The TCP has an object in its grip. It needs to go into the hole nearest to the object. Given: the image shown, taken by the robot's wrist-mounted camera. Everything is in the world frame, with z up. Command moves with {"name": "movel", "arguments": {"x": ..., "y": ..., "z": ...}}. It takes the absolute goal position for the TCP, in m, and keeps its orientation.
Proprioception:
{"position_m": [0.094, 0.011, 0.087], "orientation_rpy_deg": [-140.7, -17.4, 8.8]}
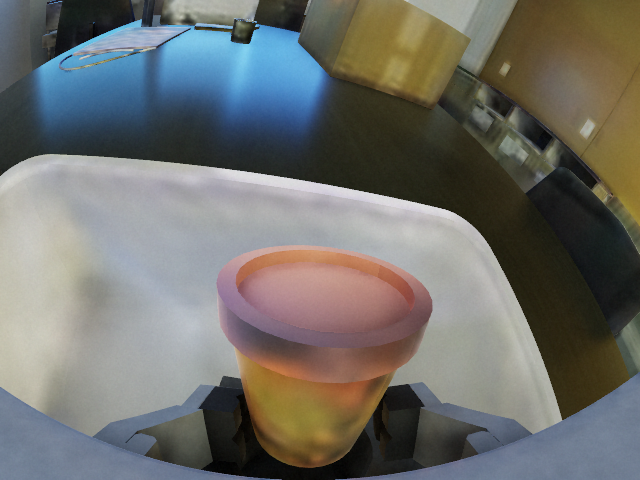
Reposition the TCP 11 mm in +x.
{"name": "movel", "arguments": {"x": 0.105, "y": 0.011, "z": 0.087}}
